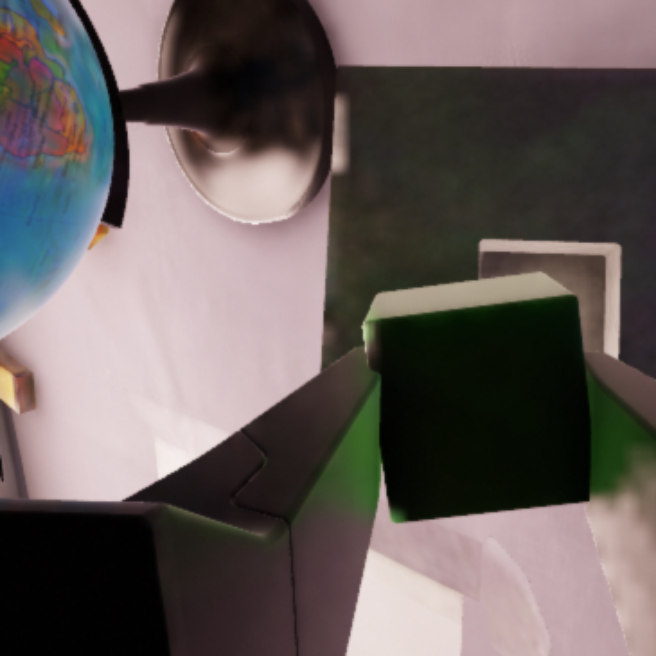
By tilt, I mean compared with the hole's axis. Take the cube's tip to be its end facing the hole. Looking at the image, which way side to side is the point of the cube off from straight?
Left
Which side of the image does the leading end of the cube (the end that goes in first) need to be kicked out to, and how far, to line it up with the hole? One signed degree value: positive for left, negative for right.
-3°
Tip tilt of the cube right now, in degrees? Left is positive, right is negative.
+3°
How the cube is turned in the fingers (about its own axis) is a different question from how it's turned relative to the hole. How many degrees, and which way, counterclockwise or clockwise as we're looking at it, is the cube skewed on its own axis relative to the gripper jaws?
9 degrees counterclockwise
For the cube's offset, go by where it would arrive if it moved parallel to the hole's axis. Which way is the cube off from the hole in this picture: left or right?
left
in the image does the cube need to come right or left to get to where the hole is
right
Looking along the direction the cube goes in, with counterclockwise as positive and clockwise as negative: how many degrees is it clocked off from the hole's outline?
10°
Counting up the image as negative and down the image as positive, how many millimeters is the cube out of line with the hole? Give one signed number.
+10.4 mm
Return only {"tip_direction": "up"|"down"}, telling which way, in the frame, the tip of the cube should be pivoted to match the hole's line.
{"tip_direction": "down"}
